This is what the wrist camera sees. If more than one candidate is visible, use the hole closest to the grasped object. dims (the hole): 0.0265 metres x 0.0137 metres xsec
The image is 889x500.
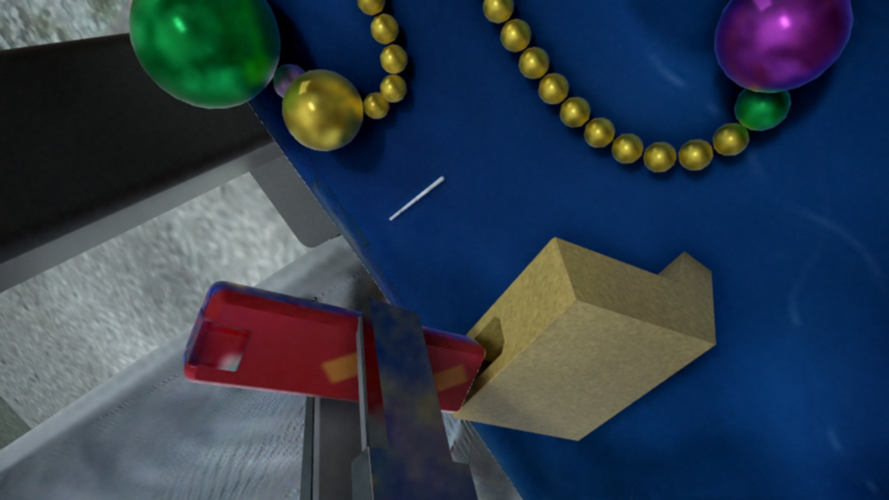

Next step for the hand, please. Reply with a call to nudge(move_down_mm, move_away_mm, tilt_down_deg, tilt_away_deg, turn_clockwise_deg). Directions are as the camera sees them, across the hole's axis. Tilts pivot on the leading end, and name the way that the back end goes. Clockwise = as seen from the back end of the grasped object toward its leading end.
nudge(-7.4, -0.1, -2, 11, 30)
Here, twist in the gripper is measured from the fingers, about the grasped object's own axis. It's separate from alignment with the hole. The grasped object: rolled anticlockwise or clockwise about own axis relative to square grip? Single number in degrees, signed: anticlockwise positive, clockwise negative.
25
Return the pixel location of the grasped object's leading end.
(468, 376)
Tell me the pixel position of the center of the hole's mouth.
(479, 353)
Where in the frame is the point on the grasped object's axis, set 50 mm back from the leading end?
(319, 350)
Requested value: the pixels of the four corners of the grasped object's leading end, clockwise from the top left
(474, 337), (490, 352), (460, 415), (446, 398)
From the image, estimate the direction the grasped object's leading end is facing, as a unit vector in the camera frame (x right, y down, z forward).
[0.79, 0.27, 0.55]
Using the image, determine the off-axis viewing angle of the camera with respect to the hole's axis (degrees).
61°
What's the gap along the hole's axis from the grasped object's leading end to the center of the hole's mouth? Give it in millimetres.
2.3 mm
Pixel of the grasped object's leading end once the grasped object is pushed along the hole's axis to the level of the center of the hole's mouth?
(474, 377)
